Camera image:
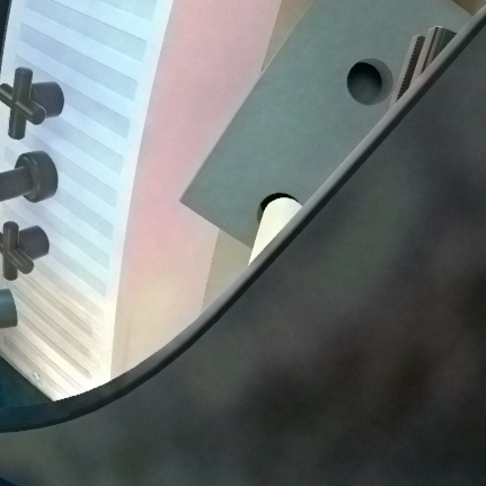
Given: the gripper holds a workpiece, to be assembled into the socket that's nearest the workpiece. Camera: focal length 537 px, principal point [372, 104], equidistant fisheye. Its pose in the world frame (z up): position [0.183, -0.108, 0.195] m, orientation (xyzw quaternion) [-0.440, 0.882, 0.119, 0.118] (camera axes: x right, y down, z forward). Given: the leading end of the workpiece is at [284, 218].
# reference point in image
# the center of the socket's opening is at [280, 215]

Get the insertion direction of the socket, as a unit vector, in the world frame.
[0.21, 0.41, -0.89]
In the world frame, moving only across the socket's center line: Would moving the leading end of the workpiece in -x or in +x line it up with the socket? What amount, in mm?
2 mm -x
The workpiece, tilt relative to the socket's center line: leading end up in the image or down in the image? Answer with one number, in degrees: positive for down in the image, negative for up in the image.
1
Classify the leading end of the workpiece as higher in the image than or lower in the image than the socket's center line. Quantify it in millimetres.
4 mm higher
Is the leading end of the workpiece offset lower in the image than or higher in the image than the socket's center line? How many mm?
4 mm higher
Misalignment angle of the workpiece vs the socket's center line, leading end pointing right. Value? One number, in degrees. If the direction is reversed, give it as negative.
1
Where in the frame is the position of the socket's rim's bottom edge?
[280, 238]
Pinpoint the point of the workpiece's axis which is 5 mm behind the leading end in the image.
[284, 221]
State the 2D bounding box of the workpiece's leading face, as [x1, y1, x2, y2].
[262, 197, 306, 239]
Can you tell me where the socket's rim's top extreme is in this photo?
[279, 192]
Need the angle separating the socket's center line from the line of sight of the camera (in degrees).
13
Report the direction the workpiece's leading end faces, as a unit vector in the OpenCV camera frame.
[-0.14, -0.01, 0.99]
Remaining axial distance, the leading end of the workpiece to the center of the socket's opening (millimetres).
Unclear when looking along the axis: about 8 to 30 mm. A look from the side would help.
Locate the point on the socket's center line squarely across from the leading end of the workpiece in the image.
[278, 230]
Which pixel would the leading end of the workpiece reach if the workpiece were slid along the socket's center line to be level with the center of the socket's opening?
[285, 204]
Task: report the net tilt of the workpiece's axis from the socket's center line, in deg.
1
